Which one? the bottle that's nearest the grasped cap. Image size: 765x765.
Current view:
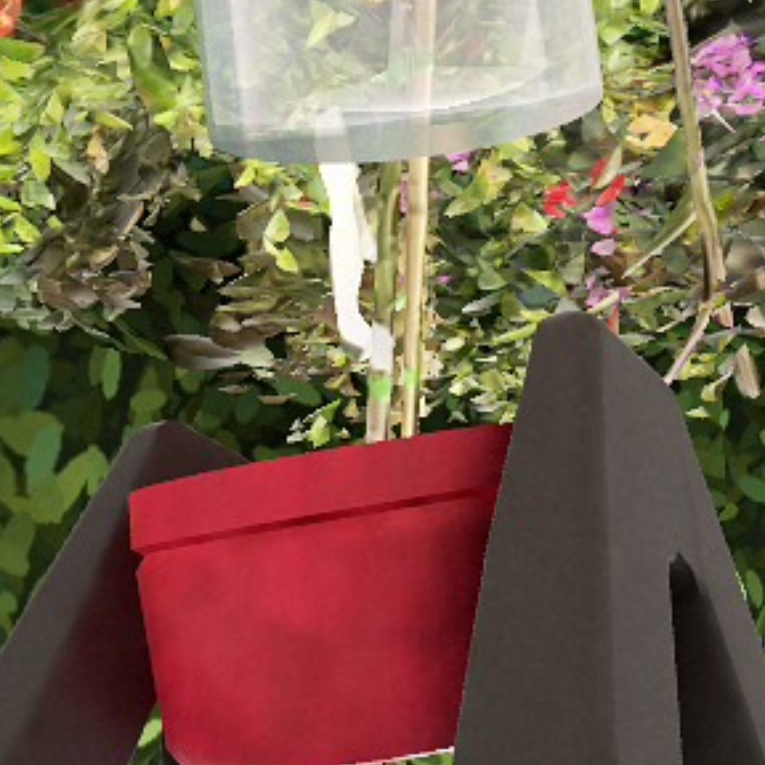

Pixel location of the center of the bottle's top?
[407, 120]
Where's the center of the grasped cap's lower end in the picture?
[367, 457]
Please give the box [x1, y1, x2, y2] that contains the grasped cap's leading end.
[127, 414, 602, 497]
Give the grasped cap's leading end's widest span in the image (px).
481 px
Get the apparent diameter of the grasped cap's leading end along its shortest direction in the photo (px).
25 px
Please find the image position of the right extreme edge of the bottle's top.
[604, 98]
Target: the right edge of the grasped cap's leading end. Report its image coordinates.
[600, 418]
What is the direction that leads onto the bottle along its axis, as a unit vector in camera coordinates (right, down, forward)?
[-0.12, -0.99, 0.09]
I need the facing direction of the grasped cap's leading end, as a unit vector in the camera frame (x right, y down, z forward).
[-0.17, -0.98, 0.13]
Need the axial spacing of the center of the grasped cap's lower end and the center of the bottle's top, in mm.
20.7 mm
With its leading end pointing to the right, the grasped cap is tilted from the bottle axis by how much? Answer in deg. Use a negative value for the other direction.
-3
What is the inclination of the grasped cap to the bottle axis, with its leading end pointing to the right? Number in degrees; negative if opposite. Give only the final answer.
-3
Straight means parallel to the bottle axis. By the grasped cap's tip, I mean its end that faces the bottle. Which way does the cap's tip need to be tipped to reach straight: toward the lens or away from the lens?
Toward the lens, by 2°.
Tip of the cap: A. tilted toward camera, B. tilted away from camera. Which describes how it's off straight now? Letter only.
B
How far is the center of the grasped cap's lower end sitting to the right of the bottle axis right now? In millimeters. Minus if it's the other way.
-5.1
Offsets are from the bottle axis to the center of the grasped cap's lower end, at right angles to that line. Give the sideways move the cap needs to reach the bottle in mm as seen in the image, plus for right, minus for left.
+5.1 mm
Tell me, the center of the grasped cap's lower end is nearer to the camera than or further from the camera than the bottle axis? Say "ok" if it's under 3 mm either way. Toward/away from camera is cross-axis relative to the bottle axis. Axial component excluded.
further
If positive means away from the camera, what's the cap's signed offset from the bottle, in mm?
+8.2 mm
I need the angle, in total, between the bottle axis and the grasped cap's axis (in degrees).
3°
